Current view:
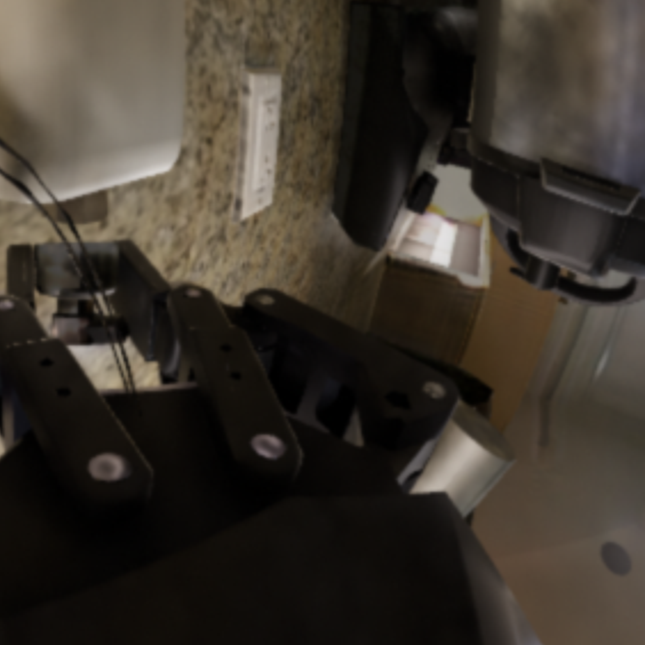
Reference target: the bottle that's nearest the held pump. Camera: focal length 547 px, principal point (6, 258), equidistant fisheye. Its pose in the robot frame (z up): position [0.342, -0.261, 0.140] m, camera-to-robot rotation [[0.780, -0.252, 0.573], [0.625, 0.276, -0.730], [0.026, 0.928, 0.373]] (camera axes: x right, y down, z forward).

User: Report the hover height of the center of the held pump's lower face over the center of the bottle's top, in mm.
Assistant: 8.2

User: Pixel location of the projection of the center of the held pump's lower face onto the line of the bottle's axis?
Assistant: (74, 240)

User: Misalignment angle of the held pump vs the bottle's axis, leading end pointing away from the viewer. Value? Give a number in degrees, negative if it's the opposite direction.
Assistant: +18.5

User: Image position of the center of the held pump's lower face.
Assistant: (75, 240)

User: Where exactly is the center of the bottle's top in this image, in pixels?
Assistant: (75, 214)

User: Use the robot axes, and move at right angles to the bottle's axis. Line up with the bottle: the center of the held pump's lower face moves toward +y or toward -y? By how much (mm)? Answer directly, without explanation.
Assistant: 0.3 mm -y

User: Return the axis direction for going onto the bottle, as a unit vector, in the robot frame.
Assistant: [0.00, 0.00, -1.00]

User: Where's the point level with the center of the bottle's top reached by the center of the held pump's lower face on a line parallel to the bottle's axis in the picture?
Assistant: (76, 214)

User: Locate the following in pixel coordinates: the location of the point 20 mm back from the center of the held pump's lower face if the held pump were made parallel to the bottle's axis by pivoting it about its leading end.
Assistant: (74, 301)

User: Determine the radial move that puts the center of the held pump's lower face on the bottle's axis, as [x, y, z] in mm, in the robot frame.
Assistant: [-0.1, -0.3, 0.0]

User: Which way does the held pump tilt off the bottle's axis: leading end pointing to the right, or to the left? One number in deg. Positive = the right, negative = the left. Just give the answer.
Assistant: -0.9

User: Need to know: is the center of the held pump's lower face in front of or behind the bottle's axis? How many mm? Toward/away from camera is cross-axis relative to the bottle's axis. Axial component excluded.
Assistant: Unclear from this view: somewhere between 4.0 mm in front and 6.0 mm behind. I'd look again from closer, or from another side.

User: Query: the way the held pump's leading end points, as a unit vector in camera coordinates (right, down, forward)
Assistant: [0.00, -1.00, -0.06]

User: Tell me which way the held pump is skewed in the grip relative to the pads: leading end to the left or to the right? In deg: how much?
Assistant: 2.5 degrees right
